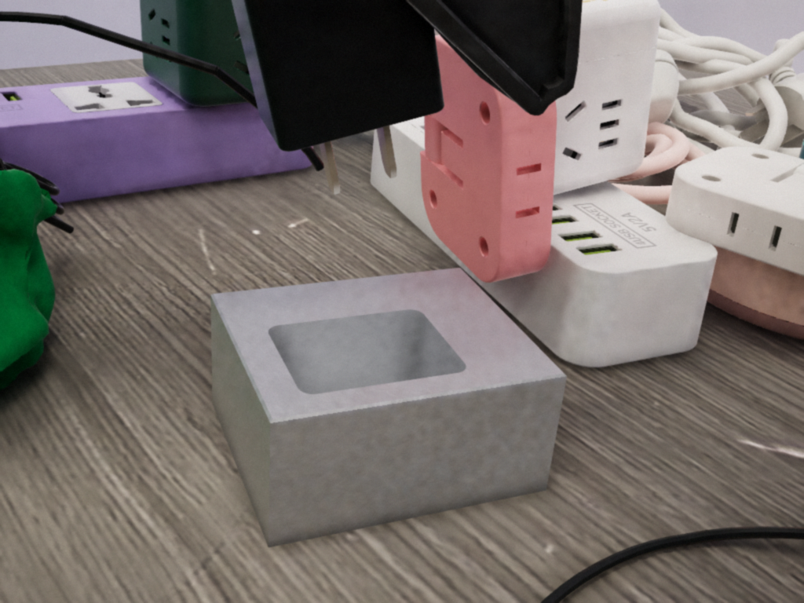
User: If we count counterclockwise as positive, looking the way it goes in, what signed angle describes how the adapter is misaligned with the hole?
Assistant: -4°
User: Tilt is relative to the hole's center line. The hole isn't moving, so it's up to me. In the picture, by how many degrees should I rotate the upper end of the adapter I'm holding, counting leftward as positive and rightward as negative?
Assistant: -13°
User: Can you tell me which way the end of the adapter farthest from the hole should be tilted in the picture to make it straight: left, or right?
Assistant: Right
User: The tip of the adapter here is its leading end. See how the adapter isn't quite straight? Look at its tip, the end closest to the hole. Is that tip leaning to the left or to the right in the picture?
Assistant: Right
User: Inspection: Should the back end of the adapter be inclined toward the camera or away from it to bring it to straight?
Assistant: The back end should be inclined 4° away from the camera.
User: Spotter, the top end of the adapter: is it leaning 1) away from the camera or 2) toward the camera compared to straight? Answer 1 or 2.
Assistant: 2
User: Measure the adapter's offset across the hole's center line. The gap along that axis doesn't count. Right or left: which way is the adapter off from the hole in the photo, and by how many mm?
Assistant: Left, 2.8 mm
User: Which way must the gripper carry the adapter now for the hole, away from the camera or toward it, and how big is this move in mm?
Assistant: Toward the camera, 9.3 mm.
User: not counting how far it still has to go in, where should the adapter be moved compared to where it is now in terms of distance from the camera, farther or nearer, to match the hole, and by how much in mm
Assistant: nearer, 9.3 mm
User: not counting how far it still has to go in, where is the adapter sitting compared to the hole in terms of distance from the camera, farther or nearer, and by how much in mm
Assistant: farther, 9.3 mm
